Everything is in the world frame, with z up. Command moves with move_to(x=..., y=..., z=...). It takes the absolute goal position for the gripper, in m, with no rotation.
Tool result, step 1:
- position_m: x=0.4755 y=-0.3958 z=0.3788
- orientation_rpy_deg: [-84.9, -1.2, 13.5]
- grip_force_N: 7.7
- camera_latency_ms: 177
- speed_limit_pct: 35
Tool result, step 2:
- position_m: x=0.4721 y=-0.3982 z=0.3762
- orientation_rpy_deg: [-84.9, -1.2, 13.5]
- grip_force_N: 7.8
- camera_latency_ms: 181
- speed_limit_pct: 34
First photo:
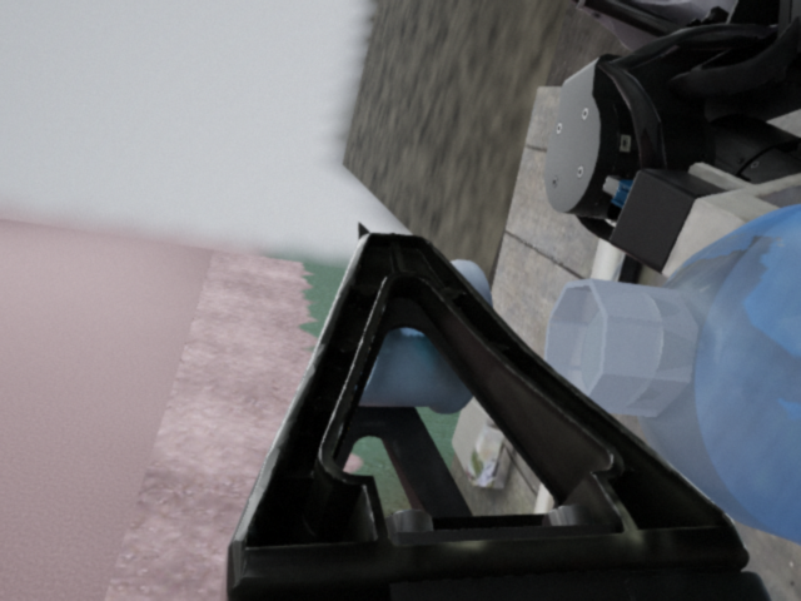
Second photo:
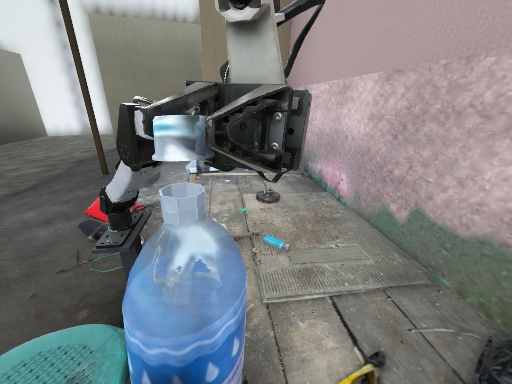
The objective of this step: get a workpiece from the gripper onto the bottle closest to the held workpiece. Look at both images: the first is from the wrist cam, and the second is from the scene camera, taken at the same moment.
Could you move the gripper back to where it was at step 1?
move_to(x=0.4755, y=-0.3958, z=0.3788)

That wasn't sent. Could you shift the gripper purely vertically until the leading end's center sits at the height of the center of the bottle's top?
move_to(x=0.4721, y=-0.3982, z=0.3535)

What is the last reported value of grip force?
7.8 N
